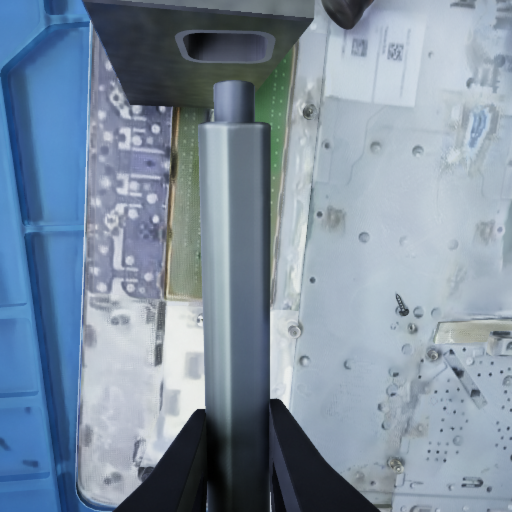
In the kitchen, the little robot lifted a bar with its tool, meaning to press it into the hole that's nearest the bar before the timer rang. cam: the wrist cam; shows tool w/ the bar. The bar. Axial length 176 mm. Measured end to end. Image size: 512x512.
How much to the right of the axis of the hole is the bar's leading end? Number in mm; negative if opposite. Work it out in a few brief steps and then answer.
Leading end at (234, 85), hole at (226, 48)
Gap along the axis ≈ 8.2 mm
Pushed straight in, it lands at (234, 48)
Its miss has a component of 7.9 px to the right
Scale that way ≈ 4.31 px/mm
Offset = 7.9 / 4.31 = 1.8 mm
Final answer: 1.8
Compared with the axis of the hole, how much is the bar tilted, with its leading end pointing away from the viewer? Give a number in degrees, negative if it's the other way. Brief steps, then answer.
Leading end at (234, 85)
50 mm back along its center line: (236, 291)
If it were straight, that would be at (235, 292)
The difference has a component of 0.9 px away from the viewer
At about 0.9 px/mm, that's 0.9 / 0.9 = 1.0 mm
Its back end leans asin(1.0 / 50) = 1° that way, so its leading end points toward the viewer
Final answer: -1
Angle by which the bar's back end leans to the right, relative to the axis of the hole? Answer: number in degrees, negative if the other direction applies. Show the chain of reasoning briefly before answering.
Leading end at (234, 85)
50 mm back along its center line: (236, 291)
If it were straight, that would be at (235, 292)
The difference has a component of 1.4 px to the right
At about 3.95 px/mm, that's 1.4 / 3.95 = 0.4 mm
Its back end leans asin(0.4 / 50) = 0° that way
Final answer: 0
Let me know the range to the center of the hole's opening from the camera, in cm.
10.8 cm
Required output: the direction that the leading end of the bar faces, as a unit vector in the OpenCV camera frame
[0.00, -0.99, -0.16]
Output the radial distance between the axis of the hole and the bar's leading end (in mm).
1.9
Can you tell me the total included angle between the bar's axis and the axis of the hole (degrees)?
1
